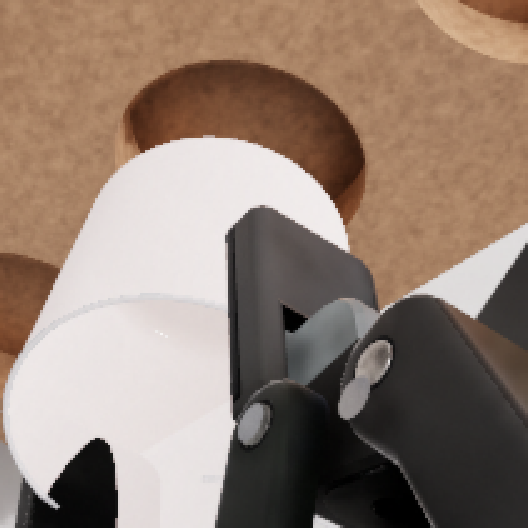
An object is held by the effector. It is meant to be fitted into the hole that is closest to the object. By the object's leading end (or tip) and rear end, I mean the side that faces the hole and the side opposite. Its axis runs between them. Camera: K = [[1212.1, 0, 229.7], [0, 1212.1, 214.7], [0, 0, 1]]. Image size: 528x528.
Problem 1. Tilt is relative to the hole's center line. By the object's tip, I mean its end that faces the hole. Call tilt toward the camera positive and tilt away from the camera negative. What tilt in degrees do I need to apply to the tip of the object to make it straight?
+8°
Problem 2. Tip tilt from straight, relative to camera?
8° away from the camera.
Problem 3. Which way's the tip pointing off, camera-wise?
Away from the camera.
